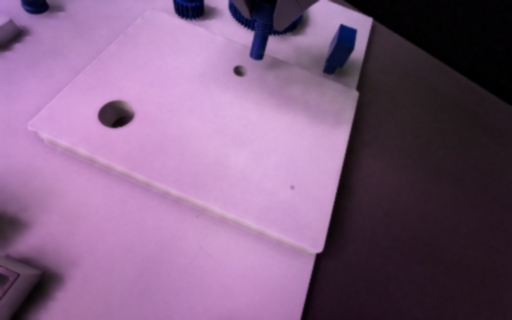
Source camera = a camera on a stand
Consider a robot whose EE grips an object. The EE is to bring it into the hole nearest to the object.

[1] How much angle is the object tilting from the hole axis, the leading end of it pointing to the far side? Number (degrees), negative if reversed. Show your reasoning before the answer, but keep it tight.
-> If it were straight, the object would be seen about 50° from end-on
It's seen about 66° from end-on
Its tail end leans 66 - 50 = 16° to the far side, so its leading end points to the near side
Answer: -16
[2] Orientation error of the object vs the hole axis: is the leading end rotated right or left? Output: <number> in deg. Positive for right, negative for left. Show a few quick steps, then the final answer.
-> Leading end at [256, 56]
20 mm back along its center line: [265, 18]
If it were straight, that would be at [262, 23]
The difference has a component of 2.6 px right
At about 1.99 px/mm, that's 2.6 / 1.99 = 1.3 mm
Its tail end leans asin(1.3 / 20) = 4° that way, so its leading end points left
Answer: -4
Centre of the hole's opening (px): [240, 70]
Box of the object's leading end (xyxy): [249, 53, 263, 60]
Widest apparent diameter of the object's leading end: 14 px
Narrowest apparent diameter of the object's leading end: 6 px
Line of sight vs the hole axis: 46 deg
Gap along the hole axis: 11.1 mm
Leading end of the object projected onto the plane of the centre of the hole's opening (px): [253, 71]
